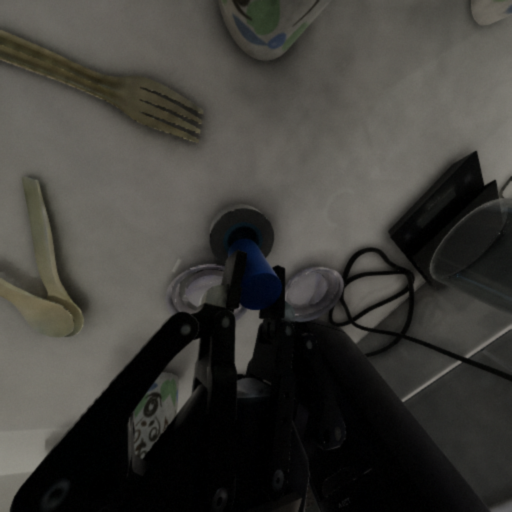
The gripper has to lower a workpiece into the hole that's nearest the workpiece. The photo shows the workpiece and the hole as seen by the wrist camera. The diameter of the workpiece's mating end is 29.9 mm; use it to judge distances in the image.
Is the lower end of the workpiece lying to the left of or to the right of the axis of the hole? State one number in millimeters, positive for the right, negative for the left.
-4.0
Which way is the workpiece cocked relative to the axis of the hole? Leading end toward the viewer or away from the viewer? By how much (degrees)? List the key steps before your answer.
Leading end at [243, 253]
50 mm back along its center line: [256, 283]
If it were straight, that would be at [256, 284]
The difference has a component of 0.9 px toward the viewer
At about 1.13 px/mm, that's 0.9 / 1.13 = 0.8 mm
Its rear end leans asin(0.8 / 50) = 1° that way, so its leading end points away from the viewer
Answer: 1° away
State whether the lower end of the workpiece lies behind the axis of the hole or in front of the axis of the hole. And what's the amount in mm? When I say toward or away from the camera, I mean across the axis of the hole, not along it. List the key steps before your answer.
Leading end at [243, 253], hole at [243, 241]
Gap along the axis ≈ 4.4 mm
Pushed straight in, it lands at [242, 251]
Its miss has a component of 8.4 px away from the viewer
Scale that way ≈ 0.93 px/mm
Offset = 8.4 / 0.93 = 9.0 mm
Answer: 9.0 mm behind
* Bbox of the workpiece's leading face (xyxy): [228, 238, 258, 266]
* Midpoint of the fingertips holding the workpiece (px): [255, 263]
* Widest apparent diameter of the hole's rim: 32 px
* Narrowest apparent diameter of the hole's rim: 29 px
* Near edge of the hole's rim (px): [237, 227]
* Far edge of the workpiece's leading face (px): [248, 265]
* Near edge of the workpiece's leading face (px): [238, 239]
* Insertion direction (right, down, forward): [-0.24, -0.45, 0.86]
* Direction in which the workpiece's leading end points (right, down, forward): [-0.25, -0.43, 0.87]
